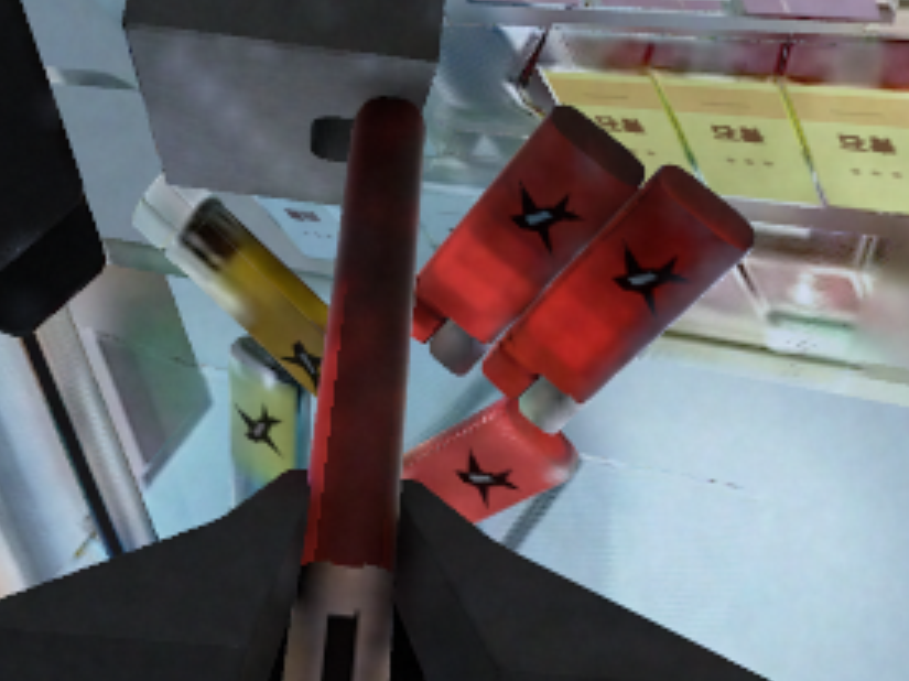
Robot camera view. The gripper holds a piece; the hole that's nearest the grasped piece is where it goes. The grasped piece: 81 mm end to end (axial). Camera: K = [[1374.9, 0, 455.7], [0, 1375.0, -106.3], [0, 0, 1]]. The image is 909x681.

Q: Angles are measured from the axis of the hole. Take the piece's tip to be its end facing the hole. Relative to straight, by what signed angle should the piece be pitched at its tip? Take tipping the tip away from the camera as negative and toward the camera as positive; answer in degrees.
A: +25°
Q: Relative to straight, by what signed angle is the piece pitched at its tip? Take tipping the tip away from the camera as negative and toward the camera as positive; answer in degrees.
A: -25°
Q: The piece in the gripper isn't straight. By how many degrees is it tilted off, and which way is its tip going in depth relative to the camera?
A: 25°, tip away from the camera
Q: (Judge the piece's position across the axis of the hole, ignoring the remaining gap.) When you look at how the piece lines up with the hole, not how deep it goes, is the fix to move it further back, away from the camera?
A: Yes
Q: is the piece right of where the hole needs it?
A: yes
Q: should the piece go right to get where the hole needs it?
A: no
